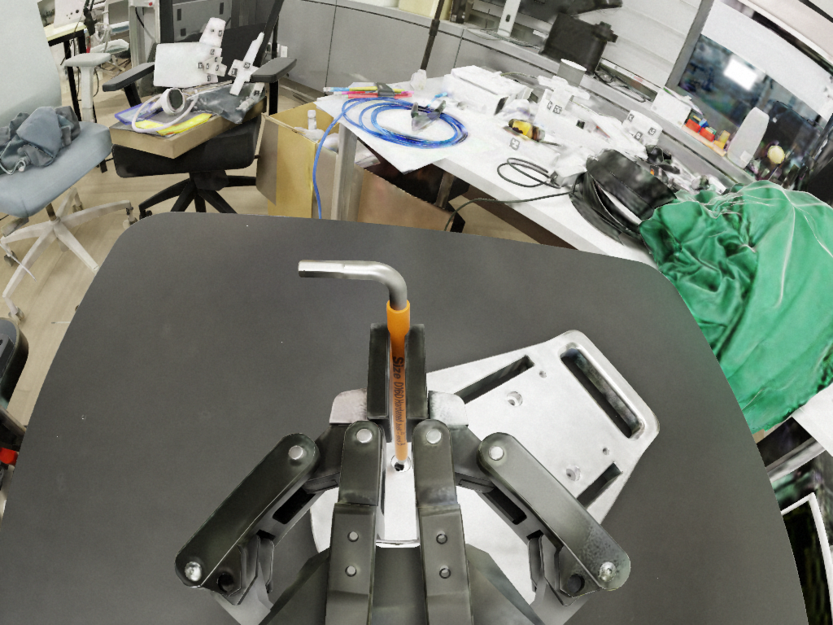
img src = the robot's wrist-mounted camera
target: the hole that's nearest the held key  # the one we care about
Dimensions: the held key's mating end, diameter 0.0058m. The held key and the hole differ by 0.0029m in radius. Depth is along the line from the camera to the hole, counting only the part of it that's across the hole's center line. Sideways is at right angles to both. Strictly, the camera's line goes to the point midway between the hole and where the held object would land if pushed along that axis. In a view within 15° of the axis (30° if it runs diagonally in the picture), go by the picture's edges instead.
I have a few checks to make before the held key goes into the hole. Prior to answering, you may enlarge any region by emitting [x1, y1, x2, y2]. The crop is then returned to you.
[350, 410, 450, 510]
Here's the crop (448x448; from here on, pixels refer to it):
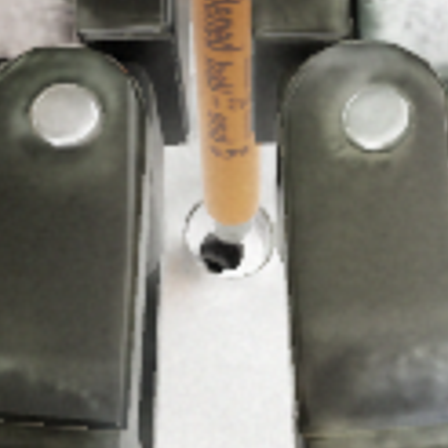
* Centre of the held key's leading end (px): [232, 229]
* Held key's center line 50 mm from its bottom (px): [227, 74]
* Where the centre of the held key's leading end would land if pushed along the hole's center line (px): [231, 232]
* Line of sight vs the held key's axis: 21°
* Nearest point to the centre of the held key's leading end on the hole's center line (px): [231, 231]
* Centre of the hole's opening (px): [230, 235]
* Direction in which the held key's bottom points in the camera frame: [-0.02, 0.67, 0.74]
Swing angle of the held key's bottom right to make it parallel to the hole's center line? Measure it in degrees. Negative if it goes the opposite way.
-10
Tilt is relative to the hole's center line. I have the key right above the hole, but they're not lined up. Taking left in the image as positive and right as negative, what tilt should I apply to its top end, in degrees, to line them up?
-10°
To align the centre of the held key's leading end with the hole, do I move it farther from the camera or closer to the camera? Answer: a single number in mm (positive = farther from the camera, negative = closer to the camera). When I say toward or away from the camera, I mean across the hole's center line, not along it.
-0.4
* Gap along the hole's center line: 1.3 mm
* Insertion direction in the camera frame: [-0.20, 0.65, 0.73]
